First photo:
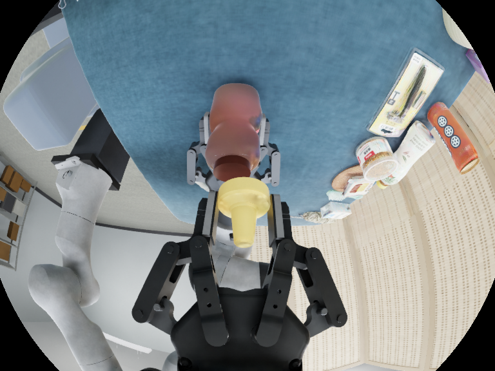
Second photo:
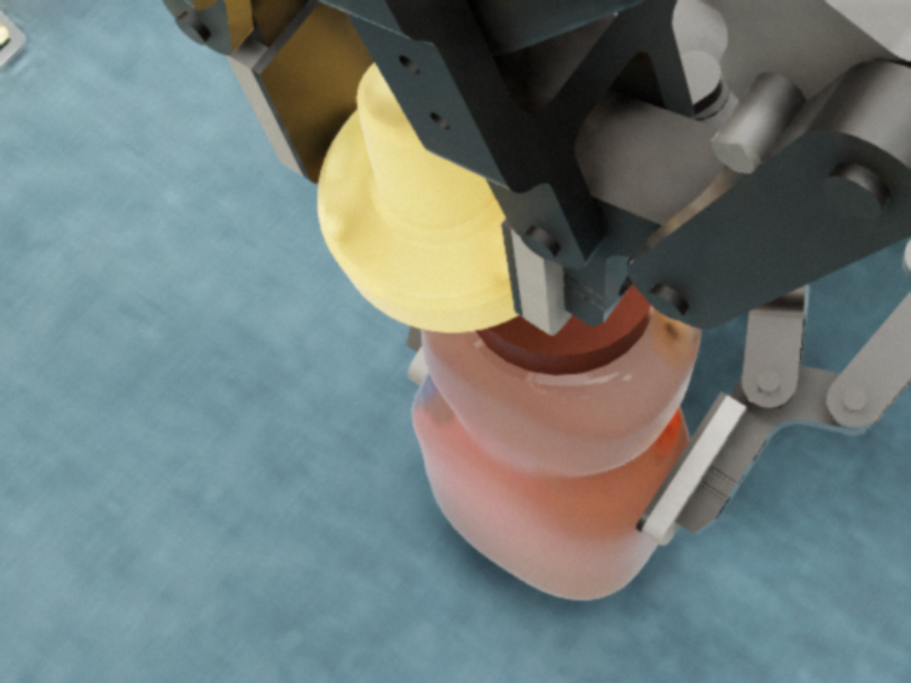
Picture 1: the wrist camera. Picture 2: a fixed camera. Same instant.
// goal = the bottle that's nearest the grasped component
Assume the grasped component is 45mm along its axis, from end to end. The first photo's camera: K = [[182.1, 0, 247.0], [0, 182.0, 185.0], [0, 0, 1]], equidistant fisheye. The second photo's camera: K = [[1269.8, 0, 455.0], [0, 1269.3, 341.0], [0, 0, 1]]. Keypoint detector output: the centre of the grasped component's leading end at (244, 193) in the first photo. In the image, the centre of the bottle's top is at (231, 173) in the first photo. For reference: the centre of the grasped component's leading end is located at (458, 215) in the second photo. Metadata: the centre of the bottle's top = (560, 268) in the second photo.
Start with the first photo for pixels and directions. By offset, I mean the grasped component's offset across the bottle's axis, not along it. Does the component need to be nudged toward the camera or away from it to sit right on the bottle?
Away from it

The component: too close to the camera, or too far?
Too close

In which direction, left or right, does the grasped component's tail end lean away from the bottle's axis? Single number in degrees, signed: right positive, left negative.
-1.0

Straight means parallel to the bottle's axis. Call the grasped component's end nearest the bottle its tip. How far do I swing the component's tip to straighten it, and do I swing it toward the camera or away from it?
10.1°, toward the camera
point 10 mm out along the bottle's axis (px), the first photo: (231, 182)
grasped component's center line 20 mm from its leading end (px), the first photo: (243, 214)
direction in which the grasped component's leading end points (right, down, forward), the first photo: [0.00, -0.78, 0.63]
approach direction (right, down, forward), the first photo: [-0.01, -0.88, 0.48]
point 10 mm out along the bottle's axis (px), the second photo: (562, 241)
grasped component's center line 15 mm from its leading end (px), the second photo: (445, 176)
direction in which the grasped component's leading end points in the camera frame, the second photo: [0.13, 0.31, 0.94]
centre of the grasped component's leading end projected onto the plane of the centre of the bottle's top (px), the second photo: (464, 298)
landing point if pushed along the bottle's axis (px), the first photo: (244, 164)

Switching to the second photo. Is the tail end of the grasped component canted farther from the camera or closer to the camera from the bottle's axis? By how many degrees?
8.9° closer
